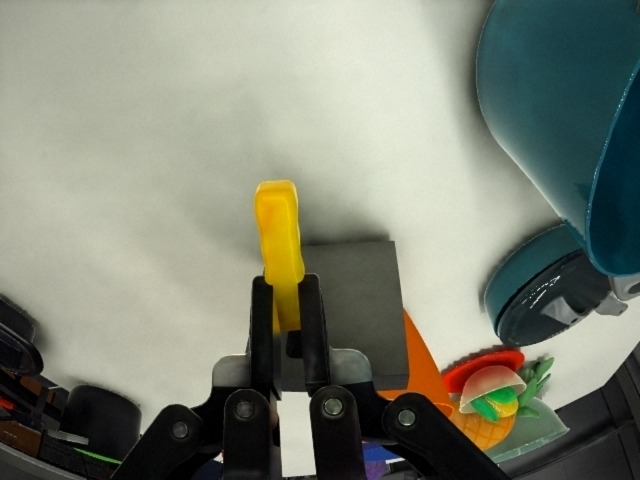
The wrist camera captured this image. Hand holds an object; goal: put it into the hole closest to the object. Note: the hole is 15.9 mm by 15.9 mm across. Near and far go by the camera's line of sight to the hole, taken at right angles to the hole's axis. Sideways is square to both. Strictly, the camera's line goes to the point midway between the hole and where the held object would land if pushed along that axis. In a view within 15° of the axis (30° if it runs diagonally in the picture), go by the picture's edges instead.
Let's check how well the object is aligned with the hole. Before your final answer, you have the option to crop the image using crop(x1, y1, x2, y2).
crop(200, 220, 390, 410)
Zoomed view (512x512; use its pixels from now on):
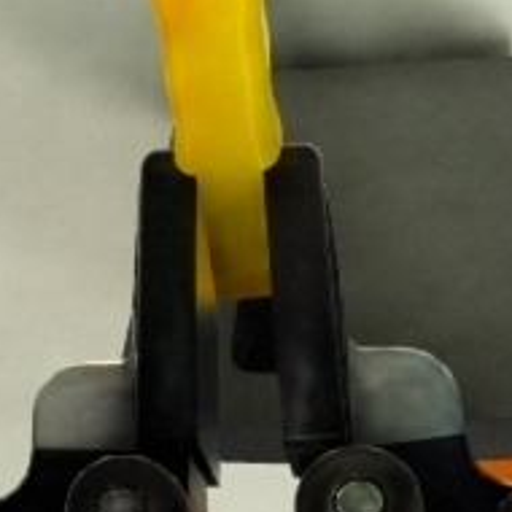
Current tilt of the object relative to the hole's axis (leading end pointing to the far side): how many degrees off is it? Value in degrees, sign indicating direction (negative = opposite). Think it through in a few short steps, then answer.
Leading end at (246, 276)
30 mm back along its center line: (222, 92)
If it were straight, that would be at (189, 130)
The difference has a component of 30.5 px to the far side
At about 5.97 px/mm, that's 30.5 / 5.97 = 5.1 mm
Its rear end leans asin(5.1 / 30) = 10° that way, so its leading end points to the near side
Answer: -10
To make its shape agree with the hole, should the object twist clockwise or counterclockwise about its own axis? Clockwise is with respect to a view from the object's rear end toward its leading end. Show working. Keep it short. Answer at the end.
Across its leading end, its midline runs from (207, 278) to (286, 274)
Matched to the hole, that would run from (208, 274) to (285, 277)
So it's rolled about 8° counterclockwise
Answer: clockwise
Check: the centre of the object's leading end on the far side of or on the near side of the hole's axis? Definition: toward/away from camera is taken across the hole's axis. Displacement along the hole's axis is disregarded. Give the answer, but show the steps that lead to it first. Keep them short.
Leading end at (246, 276), hole at (282, 328)
Gap along the axis ≈ 19.9 mm
Pushed straight in, it lands at (274, 345)
Its miss has a component of 12.8 px to the near side
Scale that way ≈ 5.42 px/mm
Offset = 12.8 / 5.42 = 2.4 mm
Answer: near side
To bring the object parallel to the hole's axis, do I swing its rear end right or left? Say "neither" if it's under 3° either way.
left
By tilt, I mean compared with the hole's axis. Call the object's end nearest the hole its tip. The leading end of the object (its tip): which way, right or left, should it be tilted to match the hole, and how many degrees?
Right, 10°
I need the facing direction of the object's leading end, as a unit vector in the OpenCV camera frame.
[0.04, 0.87, 0.50]
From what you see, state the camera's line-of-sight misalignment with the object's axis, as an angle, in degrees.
46
